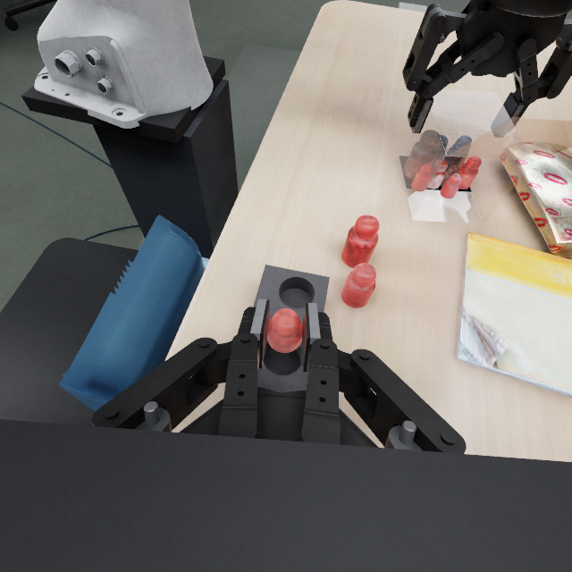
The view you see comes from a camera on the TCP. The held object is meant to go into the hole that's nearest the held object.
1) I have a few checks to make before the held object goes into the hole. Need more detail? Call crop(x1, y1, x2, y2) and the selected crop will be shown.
crop(220, 280, 340, 400)
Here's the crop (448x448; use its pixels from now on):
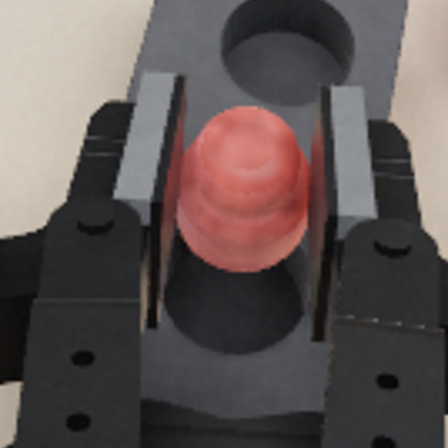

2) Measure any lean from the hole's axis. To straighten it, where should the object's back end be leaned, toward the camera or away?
It should be leaned away from the camera.

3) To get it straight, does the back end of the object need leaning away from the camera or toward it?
Away from the camera

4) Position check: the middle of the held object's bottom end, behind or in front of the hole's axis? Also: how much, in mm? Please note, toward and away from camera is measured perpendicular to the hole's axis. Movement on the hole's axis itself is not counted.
Behind, 3 mm

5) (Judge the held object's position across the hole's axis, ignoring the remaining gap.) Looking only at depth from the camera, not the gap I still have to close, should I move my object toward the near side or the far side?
Toward the near side.
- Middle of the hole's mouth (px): (235, 280)
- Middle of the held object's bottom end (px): (242, 208)
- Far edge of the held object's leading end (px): (249, 146)
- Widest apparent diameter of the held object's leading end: 133 px
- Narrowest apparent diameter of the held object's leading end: 126 px
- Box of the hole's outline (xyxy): [159, 210, 311, 354]
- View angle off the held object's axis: 18°
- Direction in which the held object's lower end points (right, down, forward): [-0.03, 0.44, 0.90]
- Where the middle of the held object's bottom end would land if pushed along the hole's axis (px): (235, 265)
